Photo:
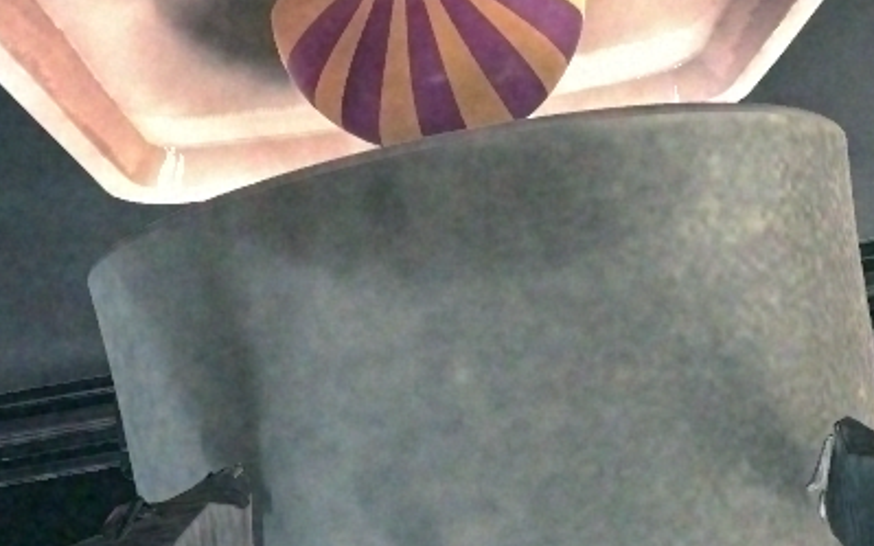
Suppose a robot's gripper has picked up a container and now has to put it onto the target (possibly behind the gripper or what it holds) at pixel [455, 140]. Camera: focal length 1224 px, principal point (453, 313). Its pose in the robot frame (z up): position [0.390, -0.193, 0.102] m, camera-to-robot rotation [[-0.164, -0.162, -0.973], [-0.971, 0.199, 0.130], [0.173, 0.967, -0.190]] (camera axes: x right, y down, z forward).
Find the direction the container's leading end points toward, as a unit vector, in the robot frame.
[0.08, -0.01, -1.00]
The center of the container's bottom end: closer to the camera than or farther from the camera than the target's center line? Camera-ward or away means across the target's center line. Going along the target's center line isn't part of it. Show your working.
Leading end at (469, 217), target at (455, 140)
Gap along the axis ≈ 15.8 mm
Pushed straight on, it lands at (453, 129)
Its miss has a component of 11.5 px closer to the camera
Scale that way ≈ 1.9 px/mm
Offset = 11.5 / 1.9 = 6.1 mm
Answer: Closer
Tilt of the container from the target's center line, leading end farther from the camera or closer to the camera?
Closer
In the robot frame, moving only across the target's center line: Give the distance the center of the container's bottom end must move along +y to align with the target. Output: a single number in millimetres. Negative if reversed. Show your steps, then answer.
Move right ≈ -0.1 mm, along [-0.11, -0.99, 0.00]
Move farther from the camera ≈ 6.1 mm, along [-0.99, 0.11, 0.00]
y: -0.1 × -0.99 + 6.1 × 0.11 = 0.8 mm
Answer: 0.8
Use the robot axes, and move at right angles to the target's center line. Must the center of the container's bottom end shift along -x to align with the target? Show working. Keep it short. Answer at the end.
Move right ≈ -0.1 mm, along [-0.11, -0.99, 0.00]
Move farther from the camera ≈ 6.1 mm, along [-0.99, 0.11, 0.00]
x: -0.1 × -0.11 + 6.1 × -0.99 = -6.0 mm
Answer: Yes
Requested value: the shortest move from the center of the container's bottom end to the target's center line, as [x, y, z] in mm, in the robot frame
[-6.0, 0.7, 0.0]
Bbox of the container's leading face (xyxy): [91, 95, 839, 296]
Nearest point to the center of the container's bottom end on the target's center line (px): (470, 226)
